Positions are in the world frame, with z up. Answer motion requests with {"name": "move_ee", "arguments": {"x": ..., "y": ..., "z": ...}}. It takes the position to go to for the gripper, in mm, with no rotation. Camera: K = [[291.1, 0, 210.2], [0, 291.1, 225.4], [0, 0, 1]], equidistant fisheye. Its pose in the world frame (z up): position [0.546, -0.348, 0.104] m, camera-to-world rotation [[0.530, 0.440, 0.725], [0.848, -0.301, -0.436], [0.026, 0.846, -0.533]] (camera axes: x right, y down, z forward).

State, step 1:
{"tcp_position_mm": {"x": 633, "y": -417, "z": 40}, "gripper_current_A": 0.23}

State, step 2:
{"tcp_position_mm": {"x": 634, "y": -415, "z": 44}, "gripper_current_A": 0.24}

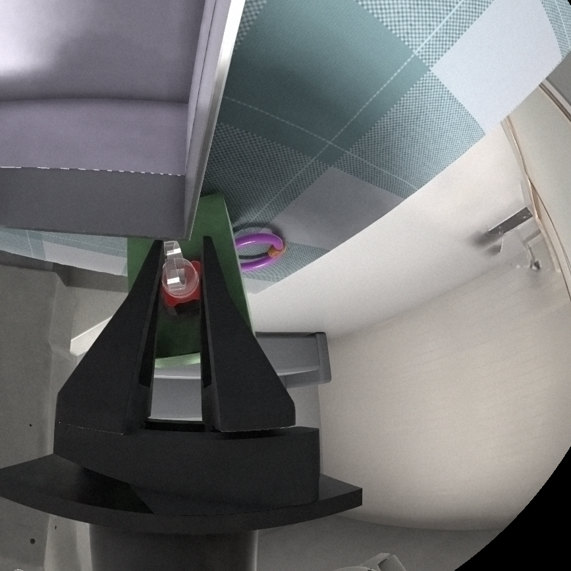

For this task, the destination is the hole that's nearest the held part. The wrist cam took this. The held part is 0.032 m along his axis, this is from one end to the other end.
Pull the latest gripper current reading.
0.24 A
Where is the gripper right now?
{"x": 634, "y": -415, "z": 44}
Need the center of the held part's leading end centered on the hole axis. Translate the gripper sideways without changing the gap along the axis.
{"name": "move_ee", "arguments": {"x": 634, "y": -415, "z": 44}}
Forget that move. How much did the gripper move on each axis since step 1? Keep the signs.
{"x": 1, "y": 2, "z": 4}
